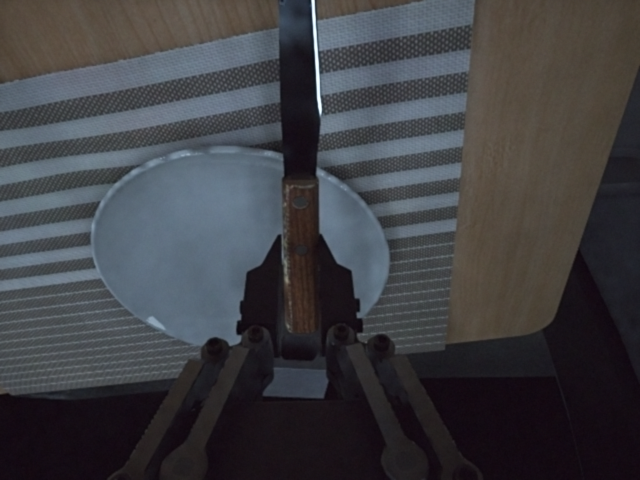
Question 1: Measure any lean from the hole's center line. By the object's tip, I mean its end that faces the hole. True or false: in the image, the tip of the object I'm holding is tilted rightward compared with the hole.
True

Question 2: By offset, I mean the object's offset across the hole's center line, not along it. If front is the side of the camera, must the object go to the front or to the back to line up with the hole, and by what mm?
To the back, 3.3 mm.
